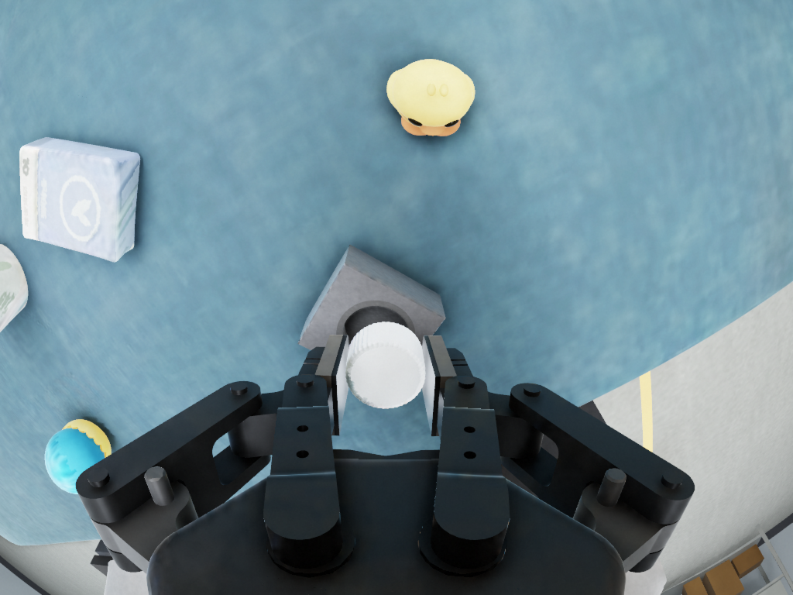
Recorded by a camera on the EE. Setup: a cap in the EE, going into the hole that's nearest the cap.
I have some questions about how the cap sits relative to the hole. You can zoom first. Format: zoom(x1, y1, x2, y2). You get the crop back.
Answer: zoom(280, 240, 480, 440)
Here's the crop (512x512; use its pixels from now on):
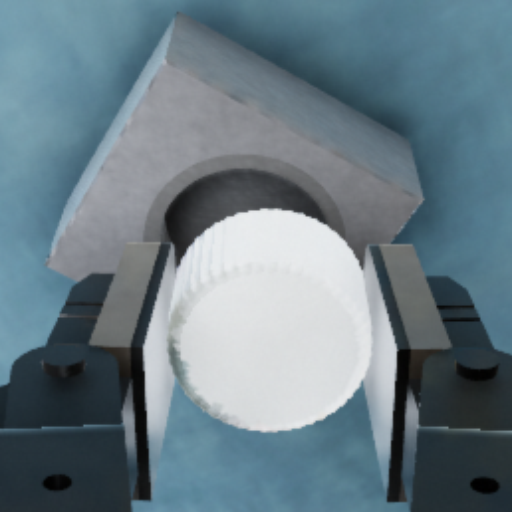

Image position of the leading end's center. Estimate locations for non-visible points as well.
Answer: (269, 296)

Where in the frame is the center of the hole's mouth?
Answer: (244, 244)

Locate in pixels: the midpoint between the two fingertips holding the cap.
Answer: (269, 321)

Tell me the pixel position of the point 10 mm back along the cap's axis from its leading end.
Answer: (269, 328)

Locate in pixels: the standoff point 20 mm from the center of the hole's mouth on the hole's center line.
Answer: (240, 309)

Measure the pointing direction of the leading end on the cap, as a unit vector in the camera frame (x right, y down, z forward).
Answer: [-0.02, -0.33, 0.94]

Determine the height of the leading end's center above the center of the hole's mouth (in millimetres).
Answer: 26

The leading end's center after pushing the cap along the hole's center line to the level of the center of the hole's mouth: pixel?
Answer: (270, 214)

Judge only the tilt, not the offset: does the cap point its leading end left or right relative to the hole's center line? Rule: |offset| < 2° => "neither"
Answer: neither

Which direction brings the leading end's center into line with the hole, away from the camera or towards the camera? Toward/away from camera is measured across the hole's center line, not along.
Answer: Away

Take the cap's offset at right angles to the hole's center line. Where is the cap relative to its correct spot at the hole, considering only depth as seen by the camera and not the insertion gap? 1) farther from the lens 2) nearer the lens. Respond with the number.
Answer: 2

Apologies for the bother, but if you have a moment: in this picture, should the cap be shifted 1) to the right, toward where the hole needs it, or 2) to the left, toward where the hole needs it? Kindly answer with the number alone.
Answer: 2

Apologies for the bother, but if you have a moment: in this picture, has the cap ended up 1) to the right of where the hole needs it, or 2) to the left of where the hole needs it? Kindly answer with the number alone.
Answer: 1

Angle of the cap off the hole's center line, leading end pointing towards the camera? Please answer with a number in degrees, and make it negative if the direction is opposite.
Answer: -7

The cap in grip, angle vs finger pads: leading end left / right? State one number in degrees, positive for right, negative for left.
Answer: 0
